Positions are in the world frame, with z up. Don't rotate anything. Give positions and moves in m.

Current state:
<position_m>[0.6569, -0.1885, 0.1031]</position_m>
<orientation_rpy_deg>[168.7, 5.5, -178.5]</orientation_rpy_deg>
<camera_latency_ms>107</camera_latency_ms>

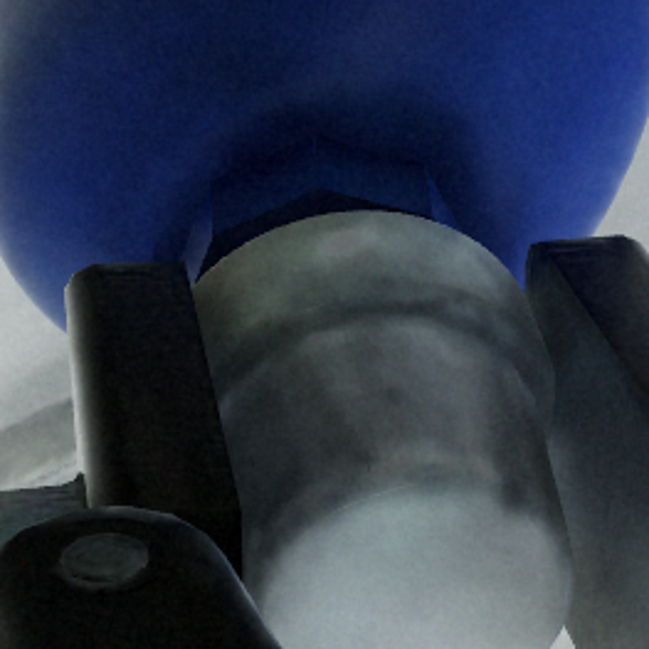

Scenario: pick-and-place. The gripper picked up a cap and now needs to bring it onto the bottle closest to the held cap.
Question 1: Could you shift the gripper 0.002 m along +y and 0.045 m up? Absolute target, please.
[0.6569, -0.1865, 0.1481]

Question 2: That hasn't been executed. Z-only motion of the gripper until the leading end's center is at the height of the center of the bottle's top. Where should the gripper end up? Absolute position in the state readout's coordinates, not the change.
[0.6569, -0.1885, 0.0998]
